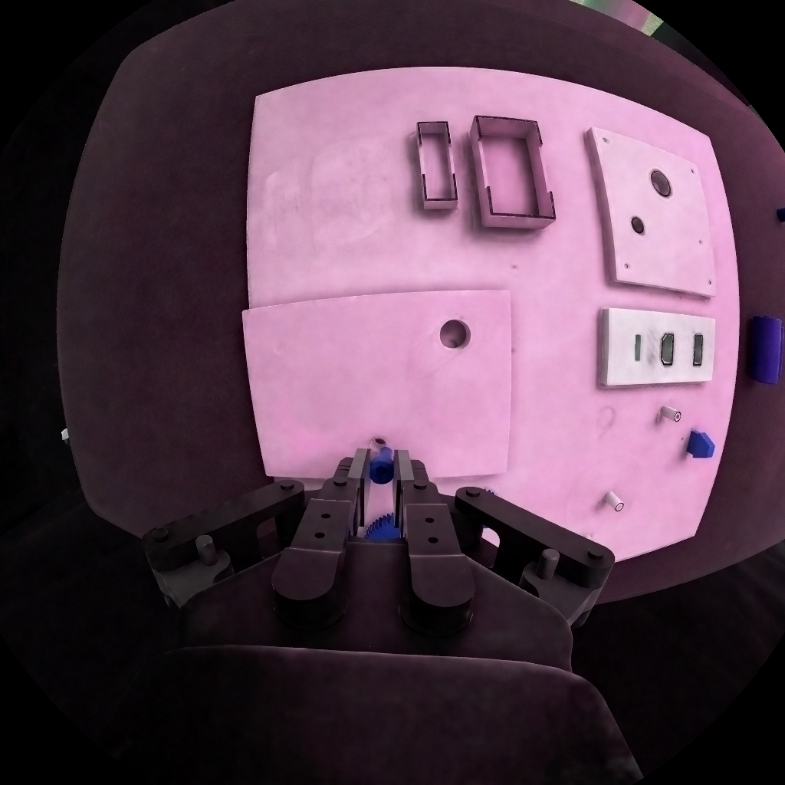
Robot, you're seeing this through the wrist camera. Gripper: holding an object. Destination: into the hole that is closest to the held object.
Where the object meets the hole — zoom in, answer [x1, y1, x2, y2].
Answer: [330, 390, 430, 490]
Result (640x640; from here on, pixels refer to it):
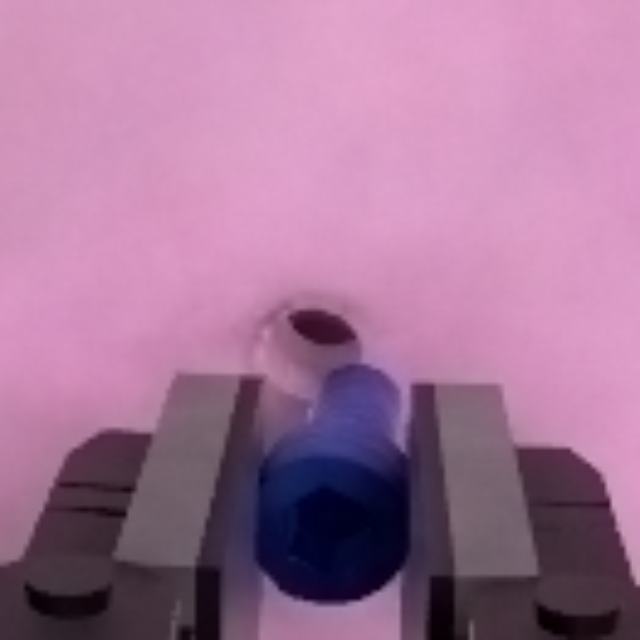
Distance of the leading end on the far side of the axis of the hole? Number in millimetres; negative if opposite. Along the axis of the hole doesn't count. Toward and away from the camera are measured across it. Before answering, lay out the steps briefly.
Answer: Leading end at (358, 404), hole at (312, 355)
Gap along the axis ≈ 5.3 mm
Pushed straight in, it lands at (364, 380)
Its miss has a component of 10.2 px to the far side
Scale that way ≈ 10.4 px/mm
Offset = 10.2 / 10.4 = 1.0 mm
So: 1.0
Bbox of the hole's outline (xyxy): [266, 311, 359, 399]
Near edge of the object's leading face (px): (370, 363)
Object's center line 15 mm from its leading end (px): (342, 471)
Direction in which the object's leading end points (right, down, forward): [0.07, -0.17, 0.98]
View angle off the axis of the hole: 24°
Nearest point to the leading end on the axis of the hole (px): (305, 379)
